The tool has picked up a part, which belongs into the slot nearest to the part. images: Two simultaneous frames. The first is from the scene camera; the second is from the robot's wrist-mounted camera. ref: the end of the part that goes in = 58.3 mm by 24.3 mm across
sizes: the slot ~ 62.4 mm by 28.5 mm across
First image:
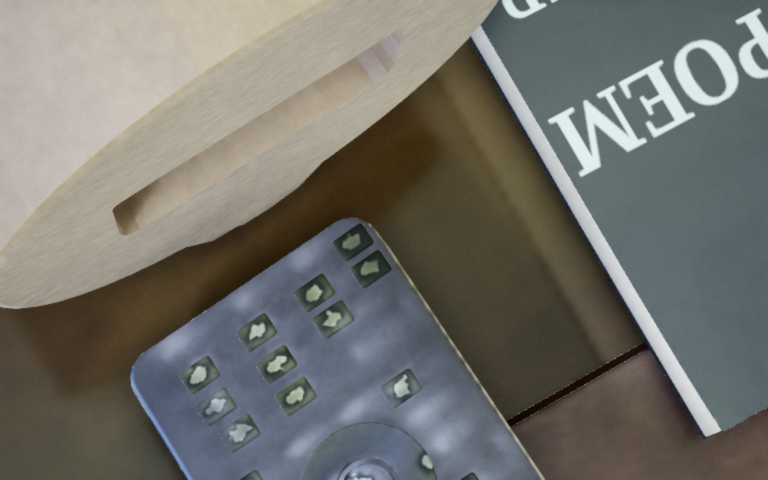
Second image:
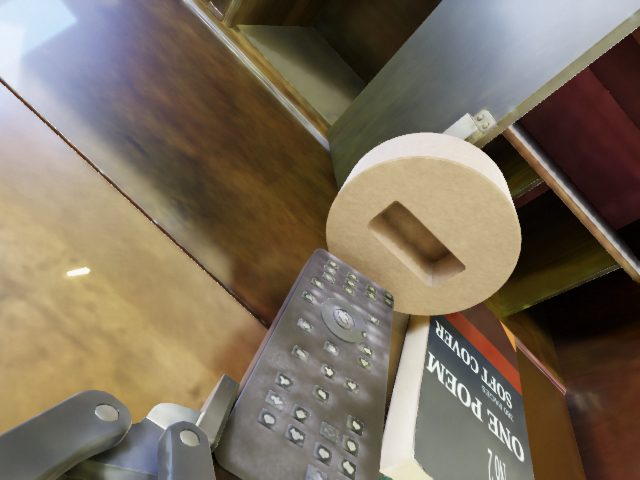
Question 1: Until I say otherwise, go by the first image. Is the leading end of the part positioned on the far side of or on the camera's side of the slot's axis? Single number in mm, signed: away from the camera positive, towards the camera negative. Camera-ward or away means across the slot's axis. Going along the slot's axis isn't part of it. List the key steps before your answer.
The first image: leading end at (250, 296), slot at (259, 136)
The second image: leading end at (347, 281), slot at (415, 246)
Let g be the gap along the axis, d the offset away from the first image's camera, and s the offset to the right in the first image
s ≈ -18.8 mm
In the first image it looks 26.2 mm out along the axis: 0.98 g + 0.22 d + 0.01 s = 26.2
In the second image it looks -38.1 mm across the axis (right is positive): -0.57 d + 0.82 s = -38.1
Solving: g = 18.0 mm, d = 39.8 mm
Final answer: 39.8

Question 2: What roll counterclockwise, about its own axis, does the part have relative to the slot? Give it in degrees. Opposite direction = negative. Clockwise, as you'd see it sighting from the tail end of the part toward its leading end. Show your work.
Across its leading end, its midline runs from (141, 369) to (358, 222)
Matched to the slot, that would run from (136, 364) to (361, 229)
So it's rolled about 11° counterclockwise
Final answer: 11

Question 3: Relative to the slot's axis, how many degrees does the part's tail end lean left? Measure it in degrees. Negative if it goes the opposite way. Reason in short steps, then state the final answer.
Leading end at (250, 296)
30 mm back along its center line: (327, 416)
If it were straight, that would be at (330, 417)
The difference has a component of 1.3 px left
At about 4.95 px/mm, that's 1.3 / 4.95 = 0.3 mm
Its tail end leans asin(0.3 / 30) = 1° that way, so its leading end points right
Final answer: 1

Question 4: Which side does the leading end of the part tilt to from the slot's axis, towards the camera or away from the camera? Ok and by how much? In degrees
Away, 7°
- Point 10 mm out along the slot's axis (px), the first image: (289, 179)
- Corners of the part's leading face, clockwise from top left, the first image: (126, 361), (349, 210), (368, 233), (157, 377)
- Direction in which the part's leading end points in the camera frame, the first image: [-0.54, -0.80, 0.26]
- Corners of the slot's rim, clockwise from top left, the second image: (363, 225), (397, 198), (467, 268), (430, 289)
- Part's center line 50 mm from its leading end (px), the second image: (331, 334)
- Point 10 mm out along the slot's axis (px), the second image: (413, 255)
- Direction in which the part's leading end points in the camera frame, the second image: [0.23, -0.44, 0.87]
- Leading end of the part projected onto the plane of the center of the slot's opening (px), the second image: (353, 265)
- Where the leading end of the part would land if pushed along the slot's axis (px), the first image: (202, 223)

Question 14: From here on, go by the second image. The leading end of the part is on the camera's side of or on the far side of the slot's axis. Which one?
Far side

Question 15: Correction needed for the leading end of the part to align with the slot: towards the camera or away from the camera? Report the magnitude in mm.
Towards, 27.1 mm

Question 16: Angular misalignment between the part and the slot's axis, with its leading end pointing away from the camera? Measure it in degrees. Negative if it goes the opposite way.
7

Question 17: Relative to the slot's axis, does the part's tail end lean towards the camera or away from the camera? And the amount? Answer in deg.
Towards, 7°
